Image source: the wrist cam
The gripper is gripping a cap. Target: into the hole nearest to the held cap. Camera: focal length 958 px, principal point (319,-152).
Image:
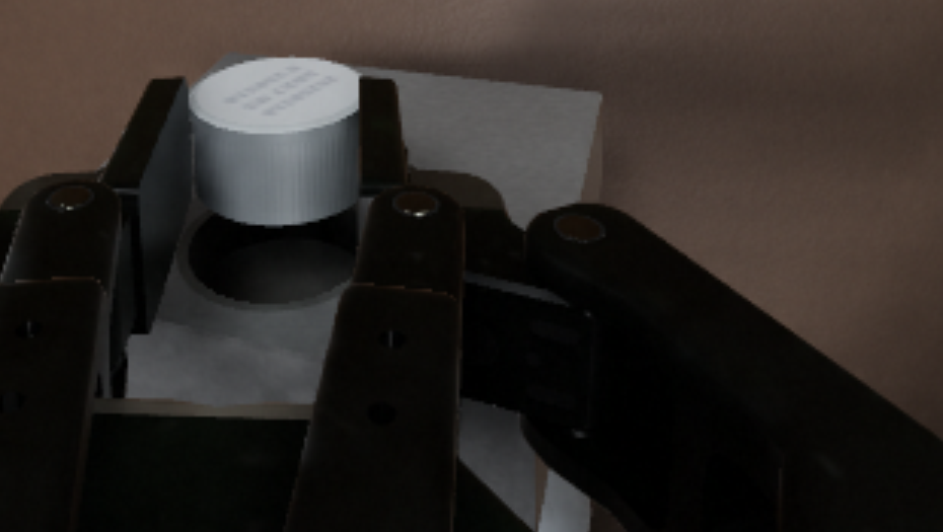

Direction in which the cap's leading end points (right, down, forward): [0.04, 0.99, 0.16]
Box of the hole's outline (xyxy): [187, 192, 371, 303]
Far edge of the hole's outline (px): (276,192)

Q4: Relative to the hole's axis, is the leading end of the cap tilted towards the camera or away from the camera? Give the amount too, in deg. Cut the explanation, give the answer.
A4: Towards, 2°

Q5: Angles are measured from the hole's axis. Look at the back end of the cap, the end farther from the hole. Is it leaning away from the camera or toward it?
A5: Away
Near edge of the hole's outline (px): (283,303)

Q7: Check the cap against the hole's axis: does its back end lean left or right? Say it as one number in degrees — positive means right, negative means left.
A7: +1

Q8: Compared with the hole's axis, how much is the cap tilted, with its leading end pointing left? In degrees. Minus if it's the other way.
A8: +1
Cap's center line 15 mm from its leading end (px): (279,93)
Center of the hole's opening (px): (279,242)
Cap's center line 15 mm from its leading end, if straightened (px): (278,94)
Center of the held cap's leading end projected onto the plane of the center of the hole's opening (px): (288,231)

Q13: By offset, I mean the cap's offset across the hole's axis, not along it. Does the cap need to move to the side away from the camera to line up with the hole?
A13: No

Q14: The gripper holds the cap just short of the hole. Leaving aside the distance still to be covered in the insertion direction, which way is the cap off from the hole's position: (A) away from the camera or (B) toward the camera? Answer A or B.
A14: A
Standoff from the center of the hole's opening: 10.1 mm
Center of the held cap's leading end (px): (284,177)
